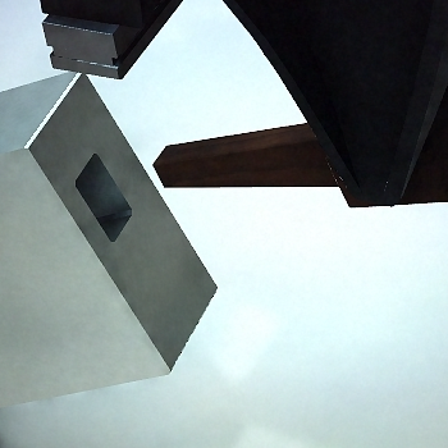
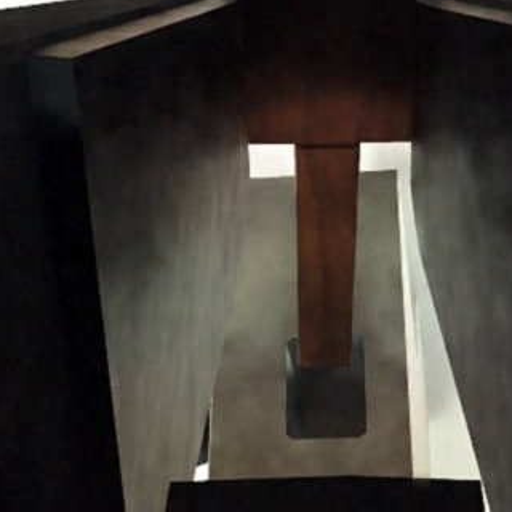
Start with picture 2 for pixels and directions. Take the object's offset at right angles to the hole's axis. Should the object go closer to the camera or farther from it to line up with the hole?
Farther

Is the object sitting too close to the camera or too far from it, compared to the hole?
Too close

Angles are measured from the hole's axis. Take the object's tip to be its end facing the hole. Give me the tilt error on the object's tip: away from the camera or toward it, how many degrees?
Toward the camera, 5°

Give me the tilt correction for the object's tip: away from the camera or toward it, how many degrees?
Away from the camera, 5°

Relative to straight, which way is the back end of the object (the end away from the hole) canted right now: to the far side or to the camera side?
Far side

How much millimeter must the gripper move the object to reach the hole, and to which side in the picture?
0.8 mm to the left

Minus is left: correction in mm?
-0.8 mm

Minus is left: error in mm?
0.8 mm

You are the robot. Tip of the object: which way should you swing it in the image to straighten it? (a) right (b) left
a
